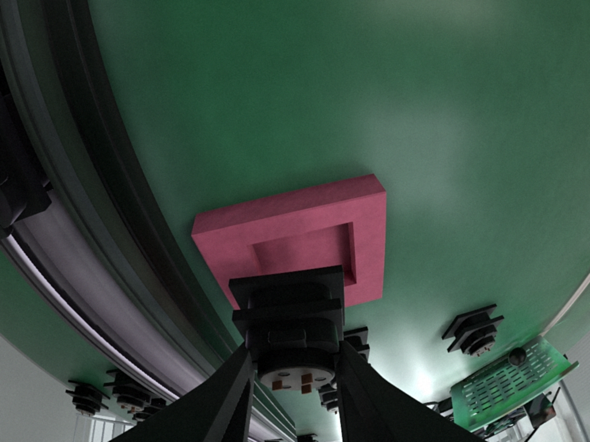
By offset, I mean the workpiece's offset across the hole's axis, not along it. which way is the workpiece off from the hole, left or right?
left
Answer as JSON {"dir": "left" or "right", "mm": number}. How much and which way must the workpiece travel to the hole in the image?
{"dir": "right", "mm": 9}
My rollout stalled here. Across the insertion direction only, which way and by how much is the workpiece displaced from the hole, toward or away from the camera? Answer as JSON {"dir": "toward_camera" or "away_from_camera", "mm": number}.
{"dir": "away_from_camera", "mm": 2}
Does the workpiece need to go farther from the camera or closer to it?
Closer to the camera, by 2 mm.
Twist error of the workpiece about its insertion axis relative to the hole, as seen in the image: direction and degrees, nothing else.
clockwise 2°
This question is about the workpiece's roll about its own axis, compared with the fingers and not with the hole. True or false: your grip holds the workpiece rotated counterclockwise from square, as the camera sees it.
True
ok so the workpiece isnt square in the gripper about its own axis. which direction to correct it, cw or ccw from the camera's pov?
cw
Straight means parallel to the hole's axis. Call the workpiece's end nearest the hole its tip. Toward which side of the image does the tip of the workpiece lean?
Right
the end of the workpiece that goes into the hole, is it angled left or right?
right
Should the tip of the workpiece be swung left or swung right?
It should be swung left.
